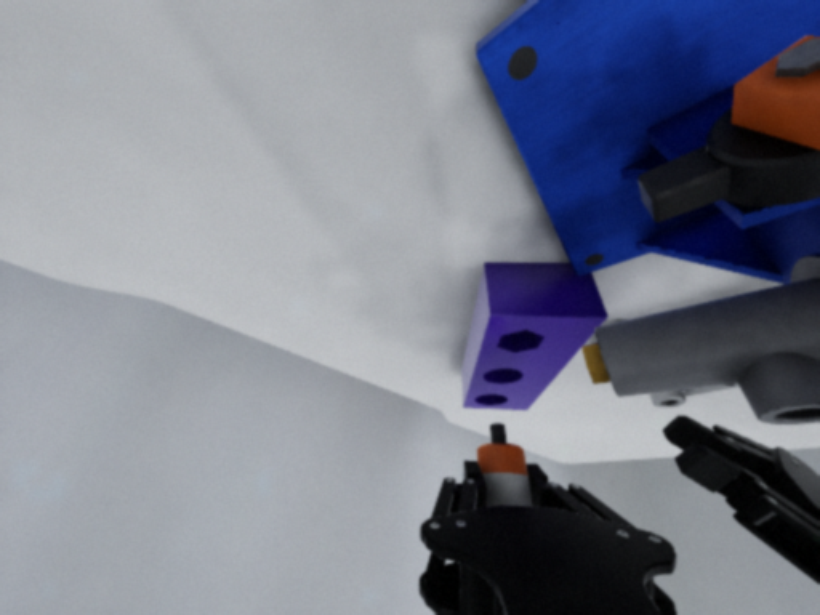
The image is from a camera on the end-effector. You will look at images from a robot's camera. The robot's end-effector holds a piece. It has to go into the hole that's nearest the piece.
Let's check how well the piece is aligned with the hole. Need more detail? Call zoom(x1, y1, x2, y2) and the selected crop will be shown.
zoom(390, 320, 620, 550)
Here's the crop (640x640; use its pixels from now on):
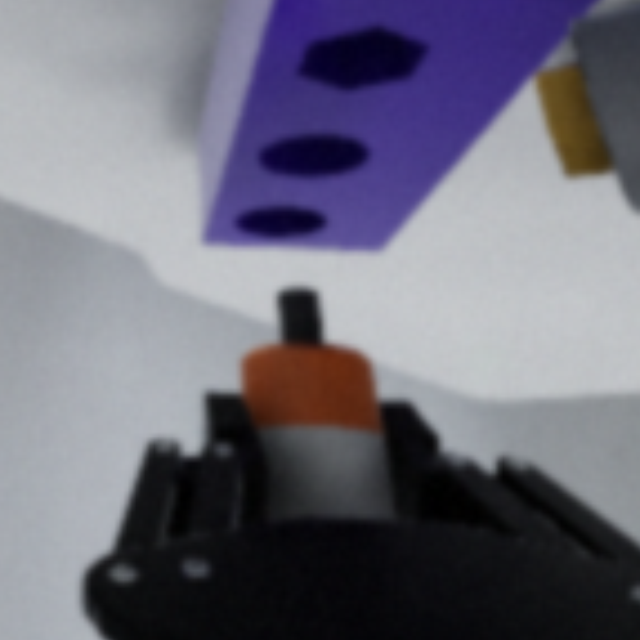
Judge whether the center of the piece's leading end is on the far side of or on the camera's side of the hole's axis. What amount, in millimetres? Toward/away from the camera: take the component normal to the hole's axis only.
Hard to tell from this view: probably between 8.0 mm to the camera's side and 4.0 mm to the far side. A closer look or another angle would help.
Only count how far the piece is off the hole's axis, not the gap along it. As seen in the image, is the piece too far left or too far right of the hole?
Too far left
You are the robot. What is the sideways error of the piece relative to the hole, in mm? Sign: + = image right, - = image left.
-6.9 mm
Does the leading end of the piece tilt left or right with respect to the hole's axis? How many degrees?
0°
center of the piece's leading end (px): [297, 292]
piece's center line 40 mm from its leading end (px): [320, 506]
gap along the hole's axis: 31.8 mm
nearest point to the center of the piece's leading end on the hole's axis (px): [330, 294]
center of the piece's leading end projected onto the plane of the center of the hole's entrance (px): [283, 155]
